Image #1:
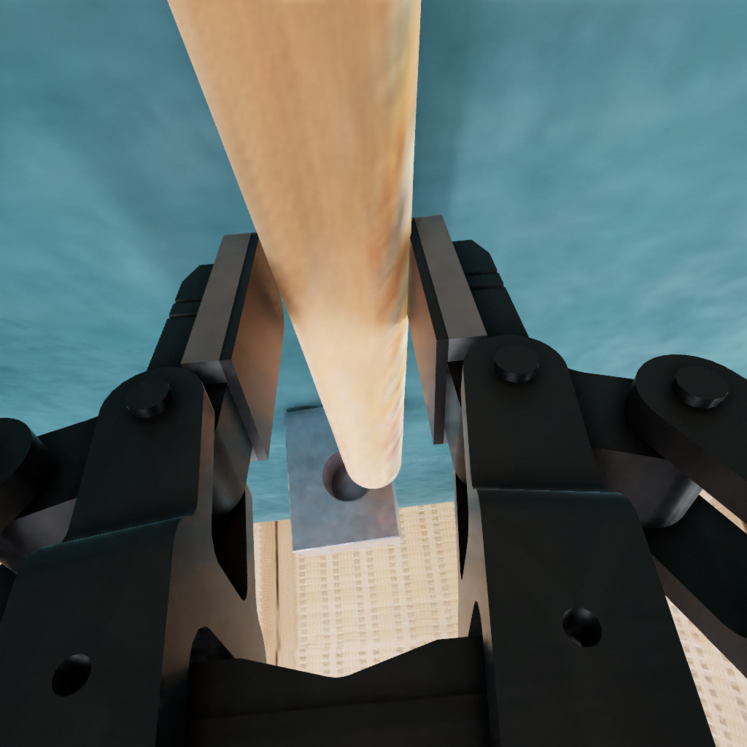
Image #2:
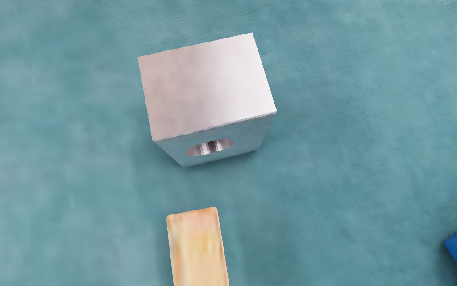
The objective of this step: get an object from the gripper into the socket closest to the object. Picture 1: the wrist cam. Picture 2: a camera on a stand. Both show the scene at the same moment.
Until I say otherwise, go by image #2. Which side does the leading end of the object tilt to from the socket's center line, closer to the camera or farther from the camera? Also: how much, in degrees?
closer, 1°

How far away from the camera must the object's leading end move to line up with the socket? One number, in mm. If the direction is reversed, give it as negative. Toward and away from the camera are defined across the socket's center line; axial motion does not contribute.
1.3

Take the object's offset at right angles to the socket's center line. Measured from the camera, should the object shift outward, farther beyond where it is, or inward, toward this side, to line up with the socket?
Outward

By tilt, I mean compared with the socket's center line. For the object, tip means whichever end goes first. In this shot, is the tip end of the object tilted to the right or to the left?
It's tilted to the right.

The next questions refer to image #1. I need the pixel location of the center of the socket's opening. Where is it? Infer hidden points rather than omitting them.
[348, 474]

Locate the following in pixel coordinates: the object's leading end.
[373, 461]

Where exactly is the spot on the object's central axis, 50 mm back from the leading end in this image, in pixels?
[367, 427]

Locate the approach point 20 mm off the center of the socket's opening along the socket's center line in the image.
[342, 466]

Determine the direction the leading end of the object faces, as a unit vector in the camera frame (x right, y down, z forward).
[0.04, 0.41, 0.91]

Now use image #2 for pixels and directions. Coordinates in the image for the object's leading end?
[191, 210]

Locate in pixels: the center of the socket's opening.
[209, 148]

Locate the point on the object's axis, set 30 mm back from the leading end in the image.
[200, 273]

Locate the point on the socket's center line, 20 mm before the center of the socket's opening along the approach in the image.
[217, 183]

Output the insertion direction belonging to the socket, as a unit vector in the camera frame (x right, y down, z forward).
[-0.24, -0.94, 0.24]

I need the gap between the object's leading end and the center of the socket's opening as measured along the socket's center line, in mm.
30.8 mm

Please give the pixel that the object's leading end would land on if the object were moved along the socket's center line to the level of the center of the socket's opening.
[180, 154]

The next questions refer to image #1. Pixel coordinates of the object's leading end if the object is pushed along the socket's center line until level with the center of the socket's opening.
[379, 474]

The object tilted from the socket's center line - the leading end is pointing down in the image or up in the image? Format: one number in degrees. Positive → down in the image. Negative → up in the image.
2

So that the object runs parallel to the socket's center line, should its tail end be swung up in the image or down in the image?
down
